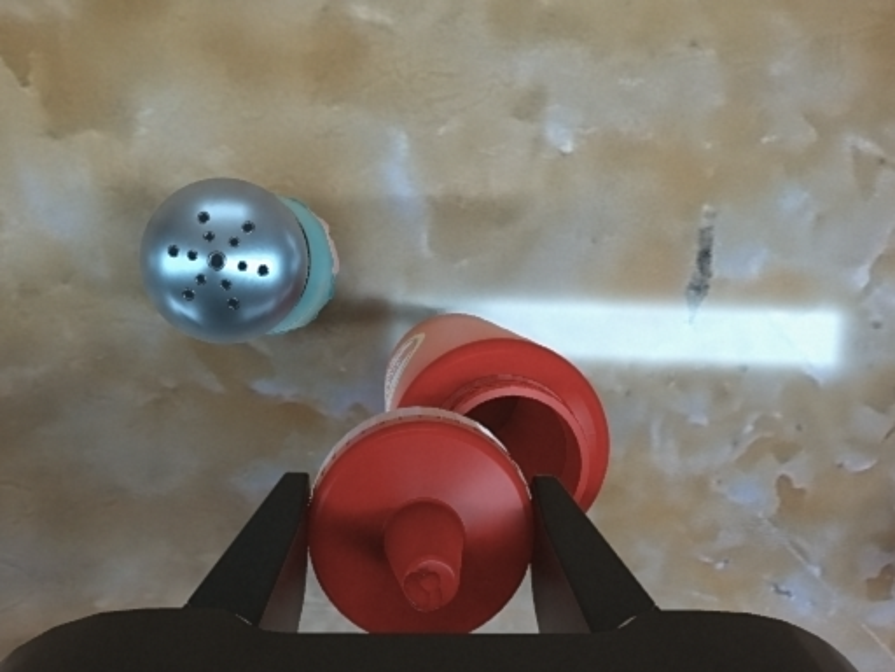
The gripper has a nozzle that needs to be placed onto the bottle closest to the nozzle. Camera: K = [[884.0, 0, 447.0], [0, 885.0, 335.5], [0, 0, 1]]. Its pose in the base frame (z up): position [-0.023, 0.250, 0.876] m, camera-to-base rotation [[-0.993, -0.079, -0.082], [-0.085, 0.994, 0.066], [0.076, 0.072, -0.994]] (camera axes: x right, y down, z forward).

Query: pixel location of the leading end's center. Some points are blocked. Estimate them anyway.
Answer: (418, 511)

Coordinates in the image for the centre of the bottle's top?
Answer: (511, 465)

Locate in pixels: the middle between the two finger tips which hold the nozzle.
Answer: (408, 494)

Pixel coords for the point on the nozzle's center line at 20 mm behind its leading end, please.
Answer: (424, 546)

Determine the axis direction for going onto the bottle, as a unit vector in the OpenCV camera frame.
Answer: [-0.08, -0.07, 0.99]

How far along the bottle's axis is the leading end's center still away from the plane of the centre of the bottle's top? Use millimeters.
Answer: 7.2 mm

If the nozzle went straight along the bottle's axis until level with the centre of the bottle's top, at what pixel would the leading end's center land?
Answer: (416, 501)

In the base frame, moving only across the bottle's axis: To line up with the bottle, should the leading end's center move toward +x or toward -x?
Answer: -x

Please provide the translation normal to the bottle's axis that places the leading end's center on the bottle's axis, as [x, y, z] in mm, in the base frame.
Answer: [-17.6, -8.0, 0.0]

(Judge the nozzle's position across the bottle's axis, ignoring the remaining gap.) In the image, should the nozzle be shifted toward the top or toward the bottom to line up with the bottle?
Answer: Toward the top

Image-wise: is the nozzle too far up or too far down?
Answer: Too far down

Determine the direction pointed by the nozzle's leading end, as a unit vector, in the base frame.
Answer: [0.00, 0.00, -1.00]

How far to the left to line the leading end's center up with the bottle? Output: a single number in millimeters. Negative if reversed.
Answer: -18.2

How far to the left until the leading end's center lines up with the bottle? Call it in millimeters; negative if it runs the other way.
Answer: -18.2
